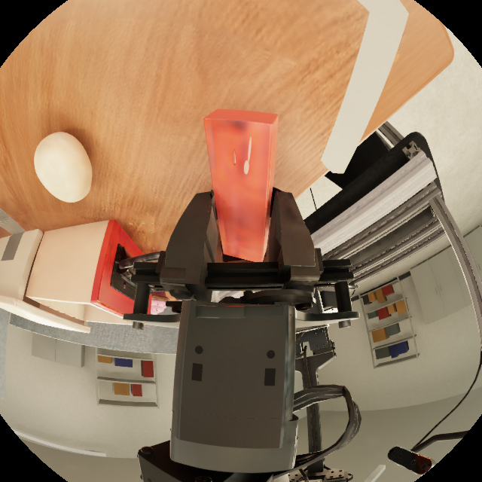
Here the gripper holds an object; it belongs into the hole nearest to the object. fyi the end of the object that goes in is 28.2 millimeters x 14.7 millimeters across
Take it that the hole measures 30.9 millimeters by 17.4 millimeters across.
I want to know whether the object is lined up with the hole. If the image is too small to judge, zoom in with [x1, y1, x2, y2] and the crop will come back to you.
[130, 60, 370, 300]
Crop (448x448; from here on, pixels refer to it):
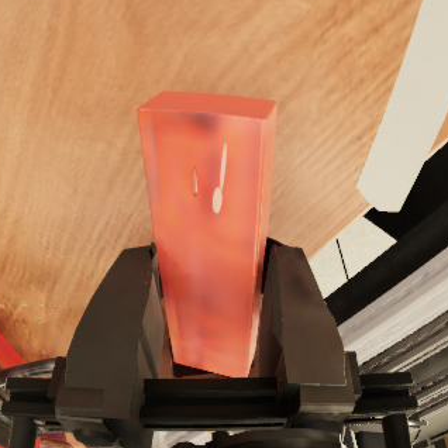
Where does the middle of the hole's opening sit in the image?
(210, 352)
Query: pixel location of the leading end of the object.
(214, 357)
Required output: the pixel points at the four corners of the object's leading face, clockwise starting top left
(186, 333), (255, 350), (246, 382), (173, 363)
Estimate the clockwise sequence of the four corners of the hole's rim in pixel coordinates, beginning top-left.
(168, 337), (246, 328), (254, 367), (172, 378)
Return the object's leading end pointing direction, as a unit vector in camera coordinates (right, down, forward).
[0.01, 0.61, 0.80]
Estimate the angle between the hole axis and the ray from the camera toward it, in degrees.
29
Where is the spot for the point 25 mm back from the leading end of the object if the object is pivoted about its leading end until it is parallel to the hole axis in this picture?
(216, 320)
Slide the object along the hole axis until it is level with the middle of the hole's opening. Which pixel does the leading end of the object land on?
(214, 358)
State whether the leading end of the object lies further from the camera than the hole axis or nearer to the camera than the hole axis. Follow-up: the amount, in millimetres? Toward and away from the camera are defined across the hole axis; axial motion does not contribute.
2.7 mm nearer
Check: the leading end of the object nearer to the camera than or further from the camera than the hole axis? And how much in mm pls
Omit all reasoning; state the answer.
2.7 mm nearer
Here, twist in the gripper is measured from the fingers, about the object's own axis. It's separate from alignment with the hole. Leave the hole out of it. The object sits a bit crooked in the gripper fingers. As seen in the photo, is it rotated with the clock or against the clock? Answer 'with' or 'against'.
with
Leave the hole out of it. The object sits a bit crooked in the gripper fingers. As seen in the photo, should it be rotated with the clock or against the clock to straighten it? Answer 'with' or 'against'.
against
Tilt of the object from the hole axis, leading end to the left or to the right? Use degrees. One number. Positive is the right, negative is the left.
0
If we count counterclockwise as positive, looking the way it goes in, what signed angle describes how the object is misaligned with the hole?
-25°
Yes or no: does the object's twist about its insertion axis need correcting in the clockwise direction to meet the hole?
No
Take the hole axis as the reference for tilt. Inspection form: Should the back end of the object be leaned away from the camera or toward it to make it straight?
The back end should be leaned 7° toward the camera.
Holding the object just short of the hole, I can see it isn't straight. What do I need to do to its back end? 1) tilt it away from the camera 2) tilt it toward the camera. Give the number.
2
